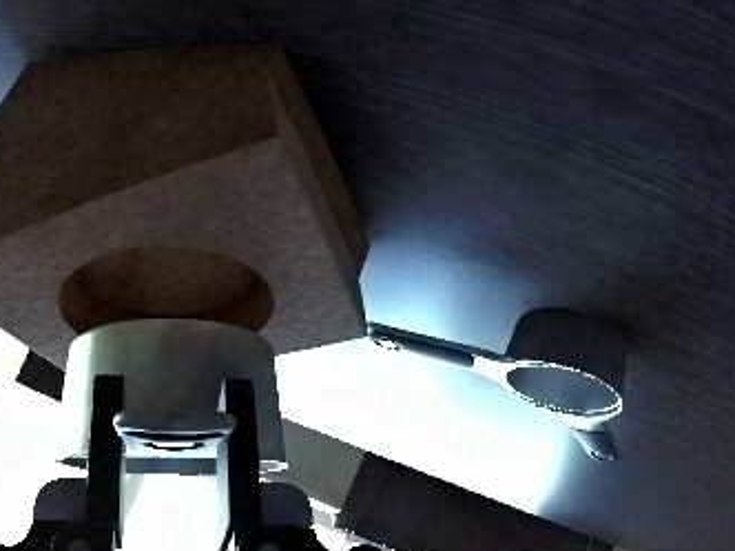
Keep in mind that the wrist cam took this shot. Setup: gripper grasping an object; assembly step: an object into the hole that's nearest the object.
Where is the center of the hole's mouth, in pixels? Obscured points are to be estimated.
(166, 310)

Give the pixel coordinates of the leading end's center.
(171, 350)

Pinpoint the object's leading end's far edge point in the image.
(171, 374)

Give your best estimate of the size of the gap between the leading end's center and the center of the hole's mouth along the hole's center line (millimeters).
13 mm

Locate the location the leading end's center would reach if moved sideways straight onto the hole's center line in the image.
(165, 340)

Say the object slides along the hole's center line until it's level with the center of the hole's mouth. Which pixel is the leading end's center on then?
(172, 320)

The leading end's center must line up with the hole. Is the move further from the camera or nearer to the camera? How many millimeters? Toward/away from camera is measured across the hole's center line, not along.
nearer, 8 mm

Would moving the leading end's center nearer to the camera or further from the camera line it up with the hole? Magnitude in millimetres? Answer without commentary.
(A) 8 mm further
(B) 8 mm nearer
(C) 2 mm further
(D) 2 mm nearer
B

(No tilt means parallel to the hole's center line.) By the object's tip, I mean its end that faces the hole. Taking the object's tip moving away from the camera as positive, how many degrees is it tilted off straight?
-11°

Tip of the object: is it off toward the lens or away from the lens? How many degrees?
Toward the lens, 11°
